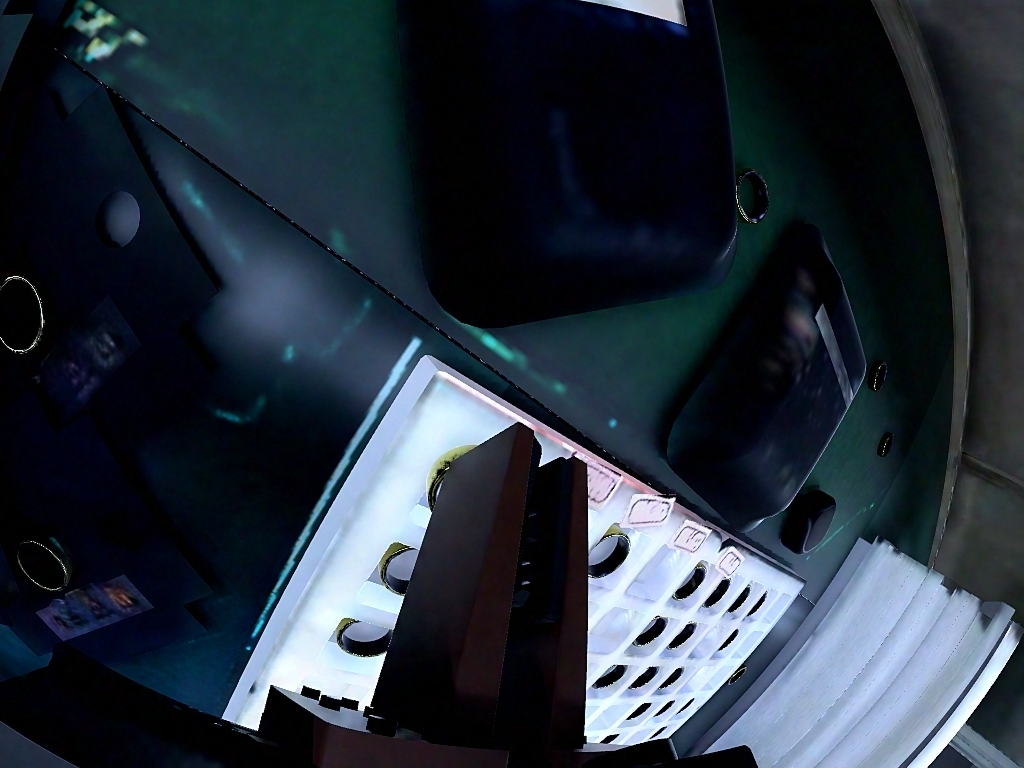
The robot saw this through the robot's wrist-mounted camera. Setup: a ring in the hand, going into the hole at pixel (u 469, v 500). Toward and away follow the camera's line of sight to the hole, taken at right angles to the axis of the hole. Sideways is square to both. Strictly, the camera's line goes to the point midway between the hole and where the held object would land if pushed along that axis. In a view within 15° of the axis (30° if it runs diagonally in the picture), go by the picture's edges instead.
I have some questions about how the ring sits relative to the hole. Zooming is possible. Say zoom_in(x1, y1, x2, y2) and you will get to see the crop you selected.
zoom_in(270, 310, 590, 630)
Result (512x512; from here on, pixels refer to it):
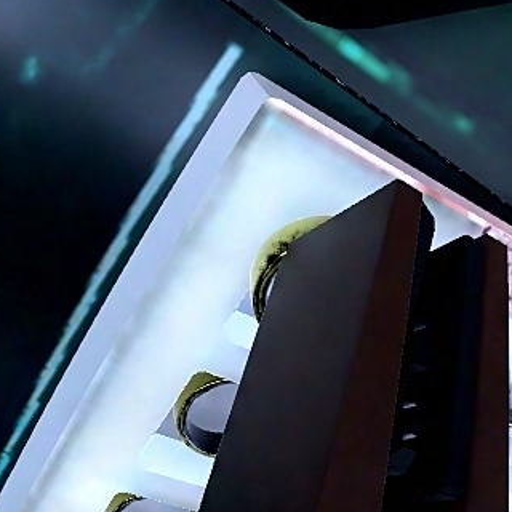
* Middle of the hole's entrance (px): [318, 304]
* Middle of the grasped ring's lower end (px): [319, 273]
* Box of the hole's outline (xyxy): [219, 215, 413, 380]
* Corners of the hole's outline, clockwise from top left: [298, 215], [413, 272], [336, 380], [219, 336]
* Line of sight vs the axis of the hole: 37°
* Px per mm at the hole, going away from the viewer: 4.3
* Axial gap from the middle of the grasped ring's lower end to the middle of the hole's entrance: 9.1 mm
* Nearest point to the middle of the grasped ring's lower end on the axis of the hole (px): [333, 331]
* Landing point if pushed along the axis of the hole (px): [304, 248]

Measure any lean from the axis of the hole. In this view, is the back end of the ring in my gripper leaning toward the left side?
Yes

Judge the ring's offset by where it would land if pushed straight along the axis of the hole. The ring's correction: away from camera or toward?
Away from the camera.

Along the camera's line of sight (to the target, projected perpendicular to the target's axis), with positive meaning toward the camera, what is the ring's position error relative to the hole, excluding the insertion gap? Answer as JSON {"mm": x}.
{"mm": 12.2}
